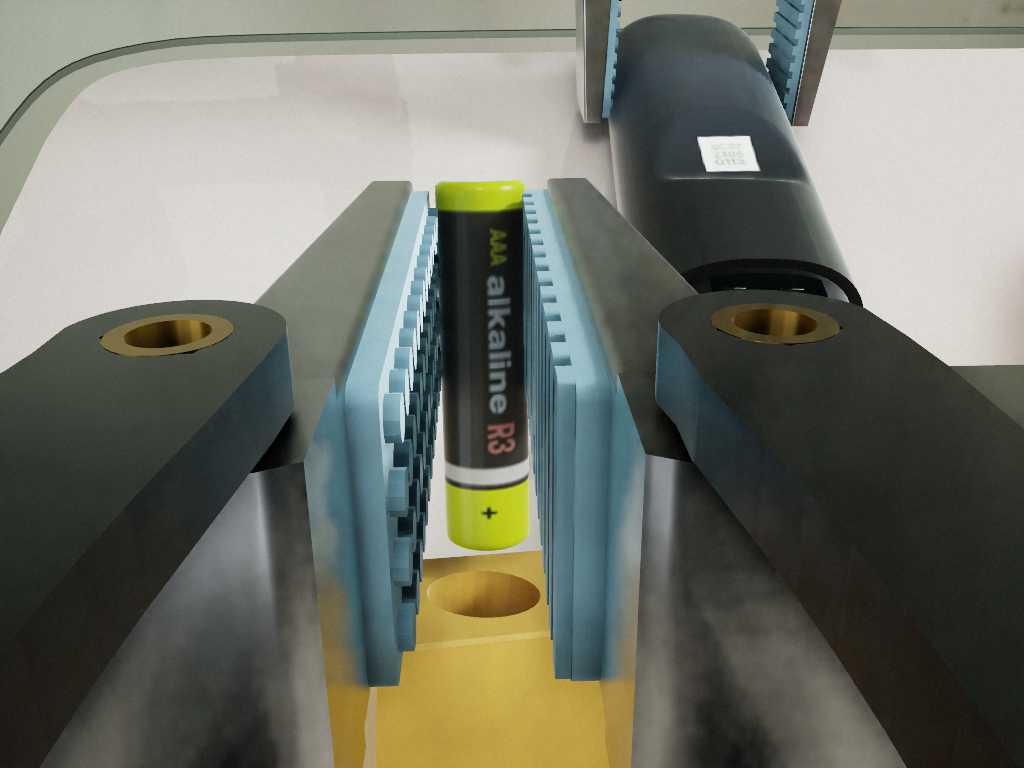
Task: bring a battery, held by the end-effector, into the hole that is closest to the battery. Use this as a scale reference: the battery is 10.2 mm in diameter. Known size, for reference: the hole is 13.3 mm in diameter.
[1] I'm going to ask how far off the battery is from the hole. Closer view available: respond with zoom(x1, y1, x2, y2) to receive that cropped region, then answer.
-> zoom(240, 190, 780, 730)
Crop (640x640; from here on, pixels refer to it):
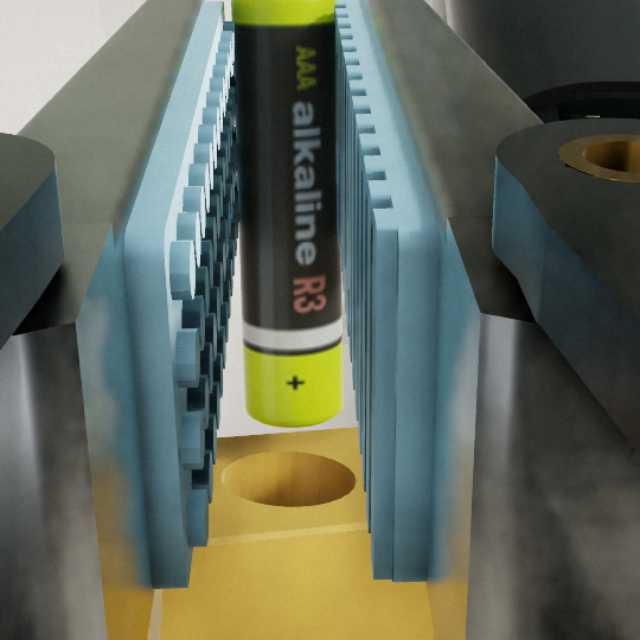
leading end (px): [294, 420]
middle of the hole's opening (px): [288, 477]
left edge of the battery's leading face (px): [246, 420]
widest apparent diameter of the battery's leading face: 96 px
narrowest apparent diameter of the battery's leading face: 38 px
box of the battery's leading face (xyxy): [246, 401, 342, 440]
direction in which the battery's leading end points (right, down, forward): [0.01, 0.97, 0.24]
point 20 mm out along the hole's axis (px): [296, 280]
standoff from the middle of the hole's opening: 0.31 cm
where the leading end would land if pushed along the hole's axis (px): [293, 448]
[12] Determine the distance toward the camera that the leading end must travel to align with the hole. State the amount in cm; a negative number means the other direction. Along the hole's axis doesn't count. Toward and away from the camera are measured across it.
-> 0.76
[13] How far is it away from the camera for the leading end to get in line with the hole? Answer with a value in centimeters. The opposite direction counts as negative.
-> -0.76
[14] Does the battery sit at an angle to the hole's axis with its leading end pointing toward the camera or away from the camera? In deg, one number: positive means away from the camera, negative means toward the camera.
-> 2.5
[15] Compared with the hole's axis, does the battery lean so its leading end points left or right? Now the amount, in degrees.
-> right, 3.3 degrees
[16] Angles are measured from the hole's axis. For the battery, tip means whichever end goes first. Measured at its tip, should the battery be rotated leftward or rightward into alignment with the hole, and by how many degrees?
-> Leftward, 3.3°
